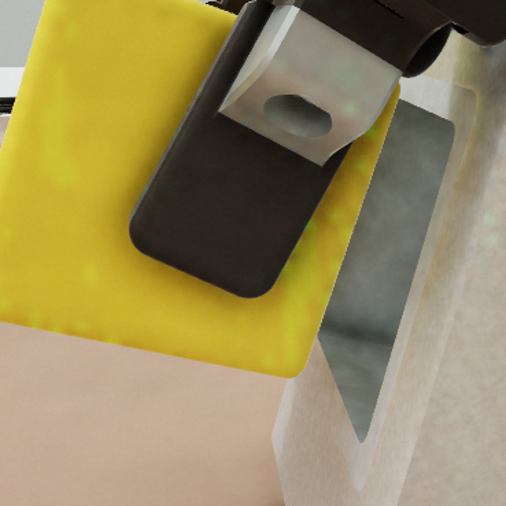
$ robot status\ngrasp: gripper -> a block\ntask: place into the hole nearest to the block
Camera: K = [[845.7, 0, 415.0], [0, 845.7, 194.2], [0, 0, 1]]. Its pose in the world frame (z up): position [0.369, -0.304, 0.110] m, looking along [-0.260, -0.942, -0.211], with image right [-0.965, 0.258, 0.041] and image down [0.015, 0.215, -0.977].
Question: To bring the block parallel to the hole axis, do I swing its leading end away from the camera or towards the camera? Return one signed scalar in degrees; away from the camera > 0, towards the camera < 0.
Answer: -5
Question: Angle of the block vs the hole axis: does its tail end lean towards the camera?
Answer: yes
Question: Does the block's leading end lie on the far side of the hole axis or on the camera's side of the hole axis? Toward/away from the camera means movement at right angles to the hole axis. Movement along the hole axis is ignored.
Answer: far side
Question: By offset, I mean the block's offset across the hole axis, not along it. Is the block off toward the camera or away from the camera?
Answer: away from the camera
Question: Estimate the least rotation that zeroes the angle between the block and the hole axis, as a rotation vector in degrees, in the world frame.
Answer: [1, 4, -4]
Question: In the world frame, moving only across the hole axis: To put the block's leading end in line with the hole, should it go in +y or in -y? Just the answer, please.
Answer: +y
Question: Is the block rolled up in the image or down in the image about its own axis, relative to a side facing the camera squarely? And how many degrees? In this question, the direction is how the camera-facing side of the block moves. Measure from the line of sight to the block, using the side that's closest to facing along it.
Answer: down, 8 degrees
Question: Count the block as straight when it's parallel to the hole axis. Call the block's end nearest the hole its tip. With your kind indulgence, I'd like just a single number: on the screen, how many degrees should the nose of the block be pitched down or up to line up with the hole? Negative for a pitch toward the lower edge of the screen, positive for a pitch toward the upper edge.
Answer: +3°
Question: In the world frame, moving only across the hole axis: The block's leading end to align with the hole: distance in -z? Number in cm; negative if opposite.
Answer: 0.47
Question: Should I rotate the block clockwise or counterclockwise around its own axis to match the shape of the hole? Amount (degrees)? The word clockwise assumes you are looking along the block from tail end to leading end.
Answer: clockwise, 1 degree
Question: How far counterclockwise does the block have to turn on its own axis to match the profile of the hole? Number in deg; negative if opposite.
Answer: -1
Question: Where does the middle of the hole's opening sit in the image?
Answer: (372, 245)
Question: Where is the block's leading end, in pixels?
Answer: (318, 200)
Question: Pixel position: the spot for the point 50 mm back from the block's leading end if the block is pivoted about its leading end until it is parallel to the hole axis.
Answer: (21, 132)
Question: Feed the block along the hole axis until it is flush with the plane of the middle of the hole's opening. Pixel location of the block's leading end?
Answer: (374, 213)
